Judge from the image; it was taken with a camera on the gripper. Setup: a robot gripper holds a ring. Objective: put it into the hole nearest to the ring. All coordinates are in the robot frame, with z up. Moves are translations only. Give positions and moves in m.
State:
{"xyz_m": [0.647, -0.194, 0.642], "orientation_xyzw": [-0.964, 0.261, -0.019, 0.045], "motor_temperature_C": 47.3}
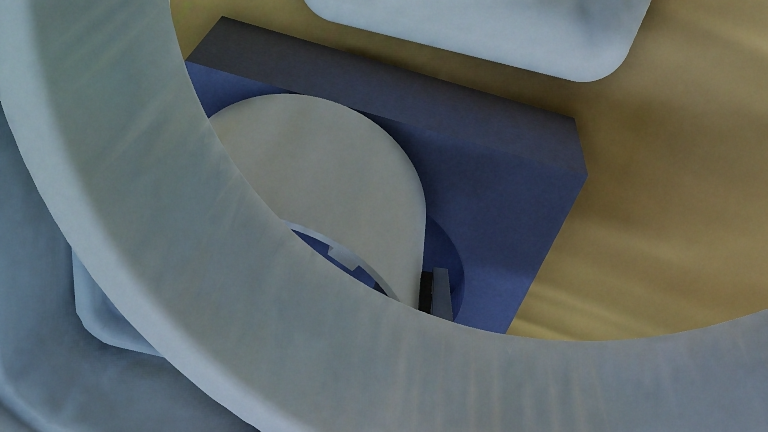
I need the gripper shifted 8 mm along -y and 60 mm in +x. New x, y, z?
[0.707, -0.202, 0.642]
